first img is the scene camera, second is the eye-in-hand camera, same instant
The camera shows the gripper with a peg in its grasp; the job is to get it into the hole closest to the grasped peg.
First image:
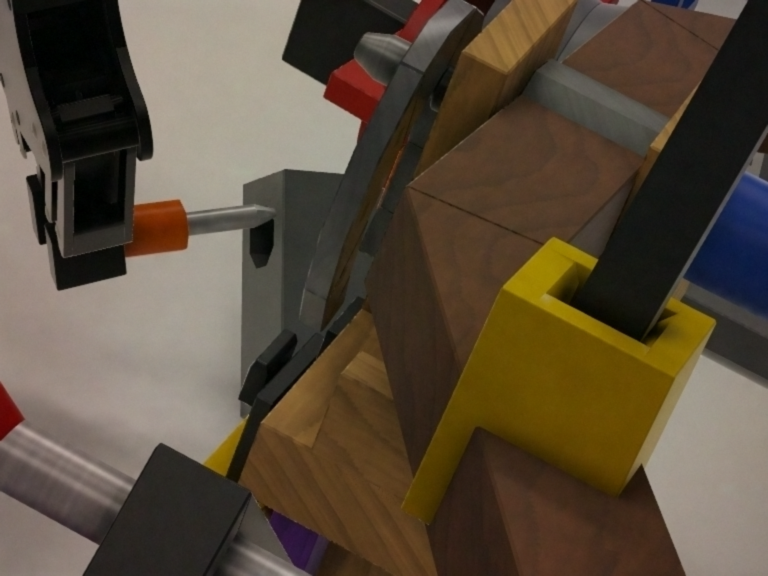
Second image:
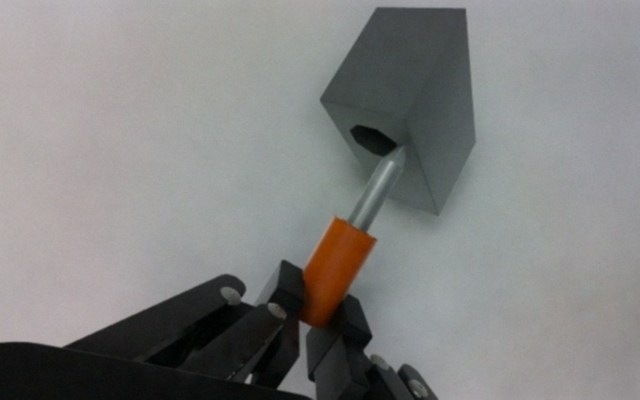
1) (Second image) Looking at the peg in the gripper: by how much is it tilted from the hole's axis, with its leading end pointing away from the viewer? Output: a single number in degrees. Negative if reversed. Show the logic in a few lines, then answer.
If it were straight, the peg would be seen about 65° from end-on
It's seen about 77° from end-on
Its tail end leans 77 - 65 = 12° away from the viewer, so its leading end points toward the viewer
=> -12
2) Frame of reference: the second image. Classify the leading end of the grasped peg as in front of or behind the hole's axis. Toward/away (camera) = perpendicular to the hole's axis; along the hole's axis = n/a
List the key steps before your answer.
The second image: leading end at (403, 145), hole at (374, 142)
The first image: leading end at (275, 213), hole at (261, 237)
Let g be the gap along the axis, d the offset away from the second image's camera, and s the offset to the right in the second image
s ≈ 7.5 mm
In the second image it looks -3.1 mm out along the axis: 0.92 g + 0.39 d - 0.02 s = -3.1
In the first image it looks -6.6 mm across the axis (down is positive): 0.94 d + 0.34 s = -6.6
Solving: g = 0.9 mm, d = -9.7 mm
=> in front
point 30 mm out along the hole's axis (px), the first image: (156, 229)
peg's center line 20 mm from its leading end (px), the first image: (203, 222)
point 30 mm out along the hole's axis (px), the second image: (326, 227)
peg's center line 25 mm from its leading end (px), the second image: (357, 224)
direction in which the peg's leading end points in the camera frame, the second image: [0.50, -0.87, -0.03]
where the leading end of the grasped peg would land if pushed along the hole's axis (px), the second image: (404, 142)
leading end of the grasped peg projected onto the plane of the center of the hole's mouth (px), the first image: (278, 213)
